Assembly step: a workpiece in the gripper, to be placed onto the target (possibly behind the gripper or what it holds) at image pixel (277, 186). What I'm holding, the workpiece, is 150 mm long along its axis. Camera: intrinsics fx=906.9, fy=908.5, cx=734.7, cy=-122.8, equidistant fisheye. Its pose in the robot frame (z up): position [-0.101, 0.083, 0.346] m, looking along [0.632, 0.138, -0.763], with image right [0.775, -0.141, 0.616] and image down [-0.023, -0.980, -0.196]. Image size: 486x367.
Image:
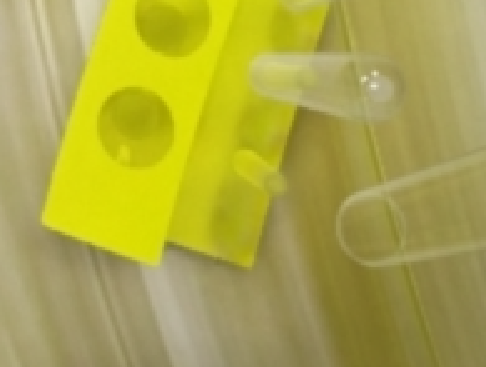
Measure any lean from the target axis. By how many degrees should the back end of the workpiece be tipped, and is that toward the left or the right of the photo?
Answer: 5°, toward the left.
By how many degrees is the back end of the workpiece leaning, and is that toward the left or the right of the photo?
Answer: 5°, toward the right.
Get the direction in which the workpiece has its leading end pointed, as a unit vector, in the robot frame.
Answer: [-0.14, -0.21, -0.97]
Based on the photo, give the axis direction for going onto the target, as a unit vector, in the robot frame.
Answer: [0.00, 0.00, -1.00]
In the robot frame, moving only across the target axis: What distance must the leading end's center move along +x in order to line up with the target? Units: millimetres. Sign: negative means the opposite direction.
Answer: -5
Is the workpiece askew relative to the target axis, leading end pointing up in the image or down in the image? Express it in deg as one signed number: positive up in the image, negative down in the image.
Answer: -13
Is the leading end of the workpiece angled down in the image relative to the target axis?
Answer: Yes
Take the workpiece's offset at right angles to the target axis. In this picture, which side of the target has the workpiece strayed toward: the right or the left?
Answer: It has strayed toward the right.
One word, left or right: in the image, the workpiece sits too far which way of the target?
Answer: right
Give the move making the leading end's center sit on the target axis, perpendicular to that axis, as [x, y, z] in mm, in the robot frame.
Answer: [-4.5, -0.9, 0.0]
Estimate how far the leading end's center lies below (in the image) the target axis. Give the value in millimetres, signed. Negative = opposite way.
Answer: -2
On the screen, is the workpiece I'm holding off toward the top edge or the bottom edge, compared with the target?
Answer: top
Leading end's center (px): (372,228)
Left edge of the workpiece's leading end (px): (335,227)
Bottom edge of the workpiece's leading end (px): (375,267)
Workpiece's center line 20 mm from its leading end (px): (411,218)
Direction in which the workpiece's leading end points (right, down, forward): [-0.67, 0.40, 0.62]
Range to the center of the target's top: 26.5 cm
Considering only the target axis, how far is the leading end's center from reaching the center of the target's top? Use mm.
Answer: Hard to tell when looking along the axis: about 73 to 100 mm. A side view would help.
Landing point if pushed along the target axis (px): (291,181)
